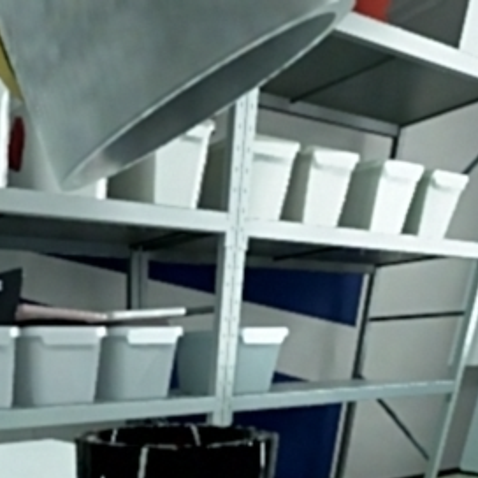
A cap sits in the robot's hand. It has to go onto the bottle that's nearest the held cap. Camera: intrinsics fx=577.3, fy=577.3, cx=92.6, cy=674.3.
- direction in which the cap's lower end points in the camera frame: [0.42, 0.75, 0.51]
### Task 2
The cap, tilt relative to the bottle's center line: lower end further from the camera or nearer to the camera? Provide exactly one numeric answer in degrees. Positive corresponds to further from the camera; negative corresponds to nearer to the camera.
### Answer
+8.4
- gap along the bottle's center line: 27.6 mm
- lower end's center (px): (194, 109)
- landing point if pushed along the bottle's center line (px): (179, 436)
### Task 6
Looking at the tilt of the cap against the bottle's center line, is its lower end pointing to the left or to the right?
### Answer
right
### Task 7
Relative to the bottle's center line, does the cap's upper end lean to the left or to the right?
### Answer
left
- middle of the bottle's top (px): (174, 434)
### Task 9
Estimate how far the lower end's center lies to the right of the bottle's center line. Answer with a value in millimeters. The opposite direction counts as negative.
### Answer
+0.5
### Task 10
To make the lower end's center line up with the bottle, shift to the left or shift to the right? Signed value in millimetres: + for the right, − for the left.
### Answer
-0.5
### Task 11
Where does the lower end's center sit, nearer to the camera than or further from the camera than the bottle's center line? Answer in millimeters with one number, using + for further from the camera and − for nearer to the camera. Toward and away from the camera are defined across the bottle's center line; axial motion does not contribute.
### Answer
-1.5
